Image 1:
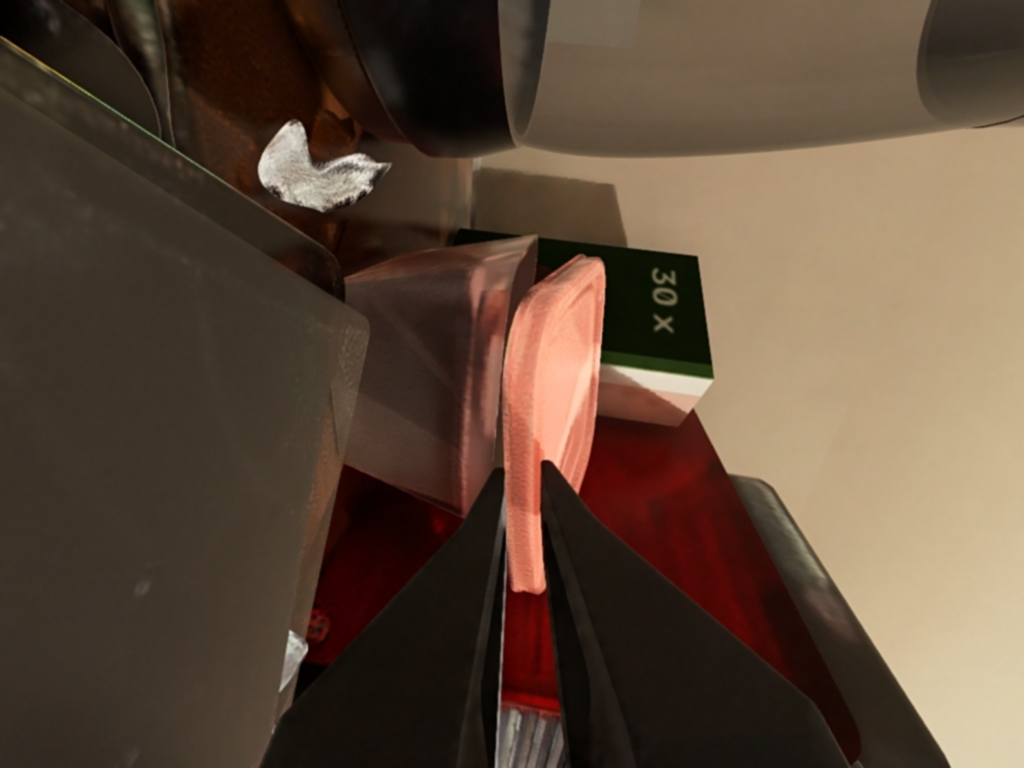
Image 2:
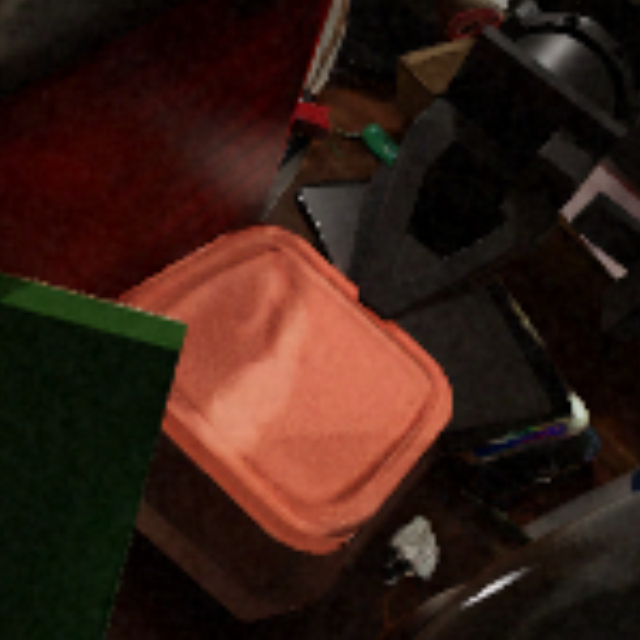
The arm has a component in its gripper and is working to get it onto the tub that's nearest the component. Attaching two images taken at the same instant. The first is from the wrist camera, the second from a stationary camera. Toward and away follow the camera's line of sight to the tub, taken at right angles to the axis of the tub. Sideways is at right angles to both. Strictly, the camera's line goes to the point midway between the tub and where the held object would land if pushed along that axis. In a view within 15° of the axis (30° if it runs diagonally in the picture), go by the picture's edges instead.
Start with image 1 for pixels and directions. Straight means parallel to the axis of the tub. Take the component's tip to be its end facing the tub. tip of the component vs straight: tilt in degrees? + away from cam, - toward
+14°
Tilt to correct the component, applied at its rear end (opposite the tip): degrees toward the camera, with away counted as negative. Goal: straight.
-14°
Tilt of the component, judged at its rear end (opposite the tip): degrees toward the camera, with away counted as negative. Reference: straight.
14°
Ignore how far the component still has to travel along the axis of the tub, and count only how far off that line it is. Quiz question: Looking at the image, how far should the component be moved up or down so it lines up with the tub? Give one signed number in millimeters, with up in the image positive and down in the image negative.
+12.6 mm
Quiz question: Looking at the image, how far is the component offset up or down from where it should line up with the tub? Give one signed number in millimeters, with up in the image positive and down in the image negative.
-12.6 mm
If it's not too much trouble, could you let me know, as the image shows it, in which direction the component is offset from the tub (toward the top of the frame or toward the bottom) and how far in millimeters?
Toward the bottom of the frame, 12.6 mm
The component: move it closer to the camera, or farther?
Farther
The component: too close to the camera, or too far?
Too close
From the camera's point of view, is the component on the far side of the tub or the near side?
The near side
